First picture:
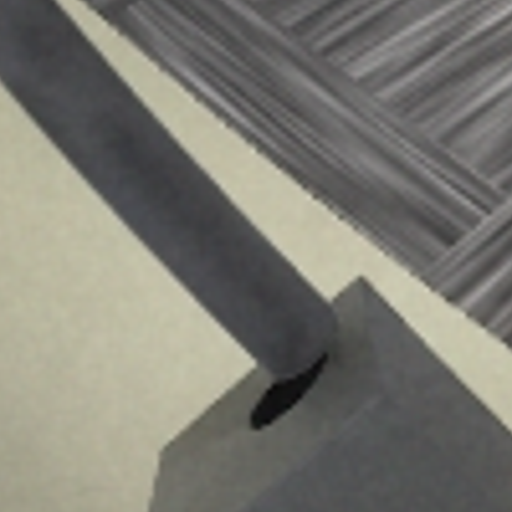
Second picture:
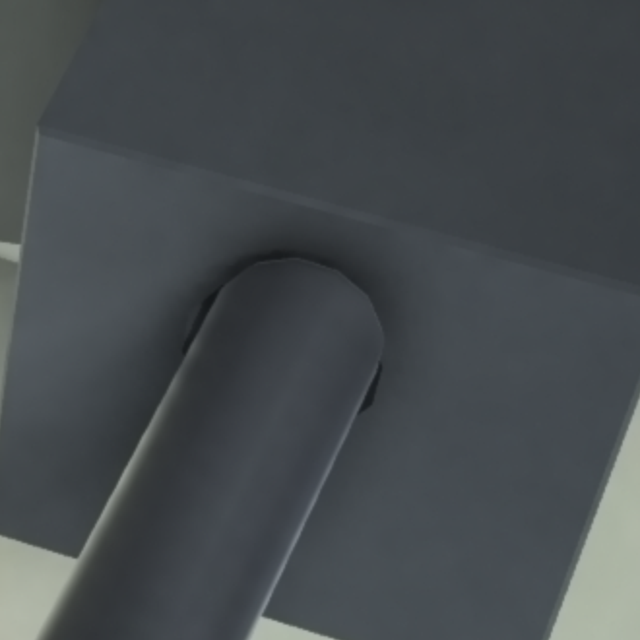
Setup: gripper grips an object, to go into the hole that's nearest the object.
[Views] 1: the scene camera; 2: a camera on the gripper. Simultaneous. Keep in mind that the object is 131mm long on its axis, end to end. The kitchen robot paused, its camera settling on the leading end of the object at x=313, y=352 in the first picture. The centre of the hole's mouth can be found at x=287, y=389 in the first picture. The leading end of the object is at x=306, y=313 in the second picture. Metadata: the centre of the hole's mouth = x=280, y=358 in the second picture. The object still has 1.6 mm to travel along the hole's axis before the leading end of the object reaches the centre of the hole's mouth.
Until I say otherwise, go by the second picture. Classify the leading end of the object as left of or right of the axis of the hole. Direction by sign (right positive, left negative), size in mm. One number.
0

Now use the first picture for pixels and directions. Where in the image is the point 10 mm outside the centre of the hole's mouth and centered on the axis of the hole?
x=230, y=329

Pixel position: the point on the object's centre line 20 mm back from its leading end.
x=194, y=229

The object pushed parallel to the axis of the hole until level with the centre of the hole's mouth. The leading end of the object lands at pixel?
x=322, y=362

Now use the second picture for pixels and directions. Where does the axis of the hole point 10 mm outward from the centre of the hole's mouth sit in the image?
x=239, y=457

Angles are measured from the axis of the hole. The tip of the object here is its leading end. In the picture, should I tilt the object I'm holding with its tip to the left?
Yes

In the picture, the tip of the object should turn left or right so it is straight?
left

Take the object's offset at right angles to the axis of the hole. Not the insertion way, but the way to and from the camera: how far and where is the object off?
6 mm too close to the camera

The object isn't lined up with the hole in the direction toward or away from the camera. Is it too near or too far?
Too near

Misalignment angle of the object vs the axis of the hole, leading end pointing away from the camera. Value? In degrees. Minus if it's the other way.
-2

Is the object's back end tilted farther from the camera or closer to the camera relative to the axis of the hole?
Farther

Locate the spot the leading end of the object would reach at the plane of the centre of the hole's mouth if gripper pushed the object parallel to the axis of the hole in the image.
x=313, y=298
